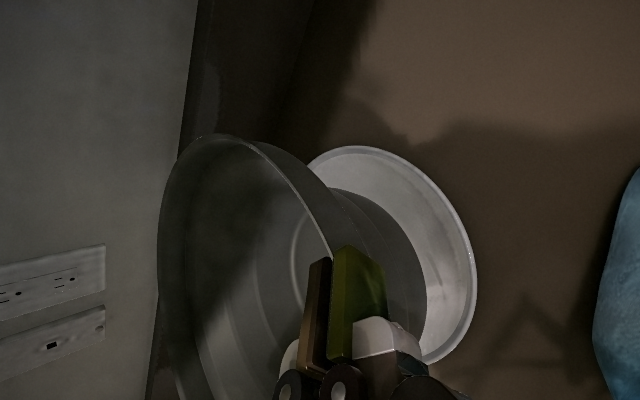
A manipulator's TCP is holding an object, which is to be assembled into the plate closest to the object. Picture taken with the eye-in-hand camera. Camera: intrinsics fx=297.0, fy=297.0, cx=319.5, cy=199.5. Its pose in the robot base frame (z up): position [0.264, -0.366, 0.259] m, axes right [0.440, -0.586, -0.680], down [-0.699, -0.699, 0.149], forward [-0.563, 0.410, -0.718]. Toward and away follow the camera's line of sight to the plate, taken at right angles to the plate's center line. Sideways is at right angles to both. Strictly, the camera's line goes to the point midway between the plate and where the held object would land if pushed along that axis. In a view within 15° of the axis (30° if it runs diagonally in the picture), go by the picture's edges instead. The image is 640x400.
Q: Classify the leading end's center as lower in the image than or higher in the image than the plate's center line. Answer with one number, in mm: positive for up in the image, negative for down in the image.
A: -10.5
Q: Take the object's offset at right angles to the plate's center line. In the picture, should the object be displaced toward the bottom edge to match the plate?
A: No
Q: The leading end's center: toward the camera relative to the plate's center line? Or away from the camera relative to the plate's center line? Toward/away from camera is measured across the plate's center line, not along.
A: Toward
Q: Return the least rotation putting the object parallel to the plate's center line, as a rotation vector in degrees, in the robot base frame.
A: [5, -2, 0]
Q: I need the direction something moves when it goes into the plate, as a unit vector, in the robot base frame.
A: [0.00, 0.00, -1.00]
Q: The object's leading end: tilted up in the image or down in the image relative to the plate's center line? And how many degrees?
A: Down, 5 degrees
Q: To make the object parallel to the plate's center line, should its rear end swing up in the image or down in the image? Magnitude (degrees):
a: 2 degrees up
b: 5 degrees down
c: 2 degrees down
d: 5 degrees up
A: b
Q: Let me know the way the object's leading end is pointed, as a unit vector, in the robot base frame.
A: [-0.03, -0.08, -1.00]
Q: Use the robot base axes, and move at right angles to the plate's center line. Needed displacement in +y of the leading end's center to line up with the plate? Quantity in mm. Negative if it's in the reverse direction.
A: 10.9
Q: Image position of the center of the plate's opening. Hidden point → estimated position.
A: (355, 259)
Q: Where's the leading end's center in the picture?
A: (347, 277)
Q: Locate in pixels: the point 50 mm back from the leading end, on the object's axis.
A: (302, 294)
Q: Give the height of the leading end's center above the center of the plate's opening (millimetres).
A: 23.8 mm
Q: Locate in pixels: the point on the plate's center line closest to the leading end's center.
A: (339, 267)
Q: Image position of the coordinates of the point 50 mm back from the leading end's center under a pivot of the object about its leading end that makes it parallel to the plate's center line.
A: (304, 300)
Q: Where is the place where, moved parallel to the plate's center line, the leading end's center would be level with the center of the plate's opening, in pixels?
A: (363, 268)
